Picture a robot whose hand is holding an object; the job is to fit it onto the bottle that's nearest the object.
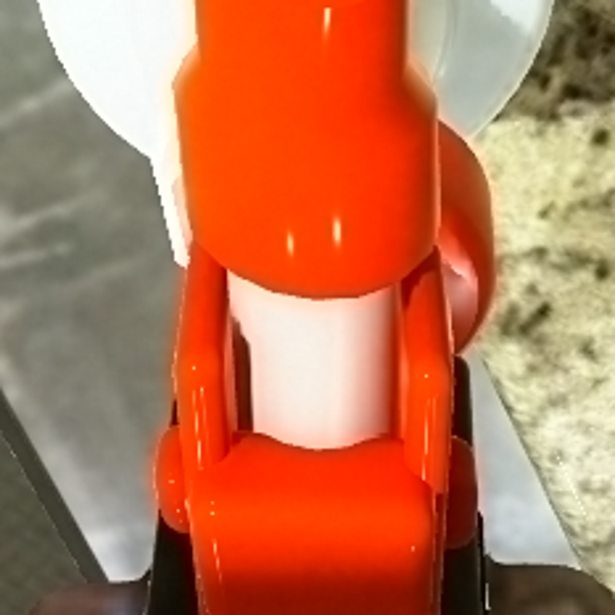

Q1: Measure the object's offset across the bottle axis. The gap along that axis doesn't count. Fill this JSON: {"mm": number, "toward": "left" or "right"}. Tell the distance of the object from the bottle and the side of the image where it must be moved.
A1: {"mm": 8.8, "toward": "left"}
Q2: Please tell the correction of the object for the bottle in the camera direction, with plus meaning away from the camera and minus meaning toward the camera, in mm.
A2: +3.4 mm
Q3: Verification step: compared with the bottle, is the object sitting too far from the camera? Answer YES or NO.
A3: NO
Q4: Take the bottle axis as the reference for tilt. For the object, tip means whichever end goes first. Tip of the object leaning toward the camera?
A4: Yes
